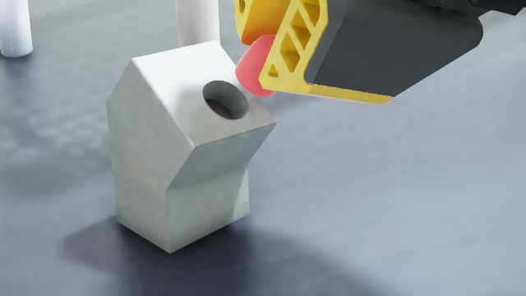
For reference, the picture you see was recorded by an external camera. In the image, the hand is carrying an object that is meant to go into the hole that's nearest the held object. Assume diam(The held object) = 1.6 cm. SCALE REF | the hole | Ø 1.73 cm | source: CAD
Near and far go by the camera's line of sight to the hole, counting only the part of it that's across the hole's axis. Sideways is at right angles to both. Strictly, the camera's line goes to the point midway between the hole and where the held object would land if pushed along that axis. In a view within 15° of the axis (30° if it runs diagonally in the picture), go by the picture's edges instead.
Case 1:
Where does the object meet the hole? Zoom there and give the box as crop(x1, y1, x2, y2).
crop(180, 30, 310, 160)
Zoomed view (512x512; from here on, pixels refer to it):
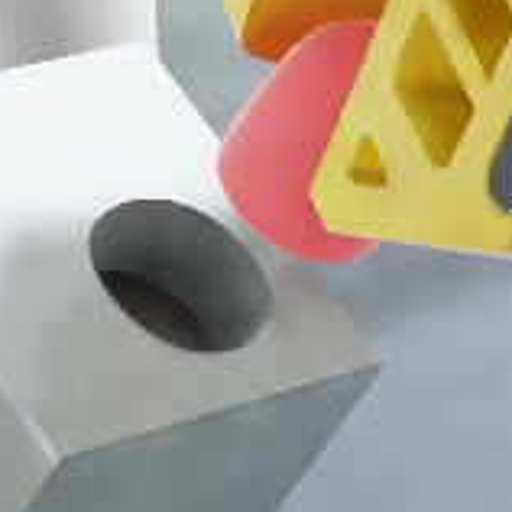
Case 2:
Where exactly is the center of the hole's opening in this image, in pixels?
[181, 274]
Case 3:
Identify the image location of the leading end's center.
[297, 196]
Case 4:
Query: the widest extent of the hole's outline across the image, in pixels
202
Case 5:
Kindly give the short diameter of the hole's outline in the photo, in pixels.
130
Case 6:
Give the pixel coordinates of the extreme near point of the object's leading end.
[264, 245]
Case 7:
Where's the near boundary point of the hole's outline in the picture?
[143, 329]
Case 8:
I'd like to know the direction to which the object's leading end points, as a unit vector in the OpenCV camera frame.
[-0.45, 0.61, 0.65]
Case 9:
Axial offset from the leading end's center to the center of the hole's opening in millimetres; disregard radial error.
10.9 mm
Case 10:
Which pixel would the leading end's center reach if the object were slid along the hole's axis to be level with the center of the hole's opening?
[242, 275]
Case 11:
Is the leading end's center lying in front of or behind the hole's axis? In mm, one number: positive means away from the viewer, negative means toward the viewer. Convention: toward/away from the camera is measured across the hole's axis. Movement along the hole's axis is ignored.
4.6
